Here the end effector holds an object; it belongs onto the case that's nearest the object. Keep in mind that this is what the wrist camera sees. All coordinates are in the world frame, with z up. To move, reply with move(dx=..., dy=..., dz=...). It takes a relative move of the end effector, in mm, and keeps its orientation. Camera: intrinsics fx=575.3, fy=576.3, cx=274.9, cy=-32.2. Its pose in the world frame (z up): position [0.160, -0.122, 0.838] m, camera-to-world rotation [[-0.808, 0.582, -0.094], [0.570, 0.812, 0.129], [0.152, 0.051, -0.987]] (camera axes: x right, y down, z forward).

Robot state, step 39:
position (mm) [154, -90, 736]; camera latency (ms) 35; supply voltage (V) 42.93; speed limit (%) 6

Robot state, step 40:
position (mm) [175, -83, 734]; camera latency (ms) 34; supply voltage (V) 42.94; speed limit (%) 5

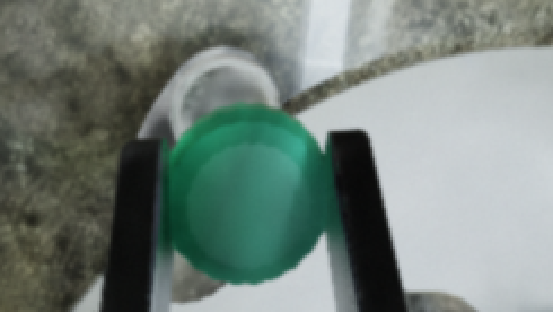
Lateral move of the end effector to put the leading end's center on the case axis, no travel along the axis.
move(dx=-1, dy=-5, dz=0)
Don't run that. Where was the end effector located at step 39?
[154, -90, 736]
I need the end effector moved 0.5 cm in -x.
move(dx=-5, dy=0, dz=0)
